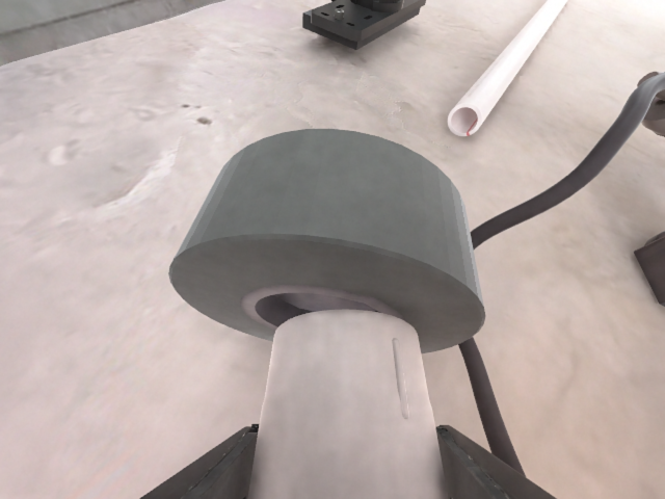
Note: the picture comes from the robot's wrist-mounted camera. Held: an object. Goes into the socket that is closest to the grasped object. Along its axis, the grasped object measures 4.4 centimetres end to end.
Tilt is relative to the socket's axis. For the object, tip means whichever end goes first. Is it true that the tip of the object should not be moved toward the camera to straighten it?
No
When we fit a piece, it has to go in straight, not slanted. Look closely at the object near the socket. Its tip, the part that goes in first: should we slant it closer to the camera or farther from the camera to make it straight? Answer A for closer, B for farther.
A
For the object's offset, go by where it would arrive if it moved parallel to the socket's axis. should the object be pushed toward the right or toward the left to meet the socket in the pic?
toward the left
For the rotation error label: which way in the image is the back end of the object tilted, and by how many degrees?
Right, 6°
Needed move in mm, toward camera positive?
-3.5 mm
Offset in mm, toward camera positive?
3.5 mm
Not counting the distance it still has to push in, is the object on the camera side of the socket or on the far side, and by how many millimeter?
On the camera side, 3.5 mm.
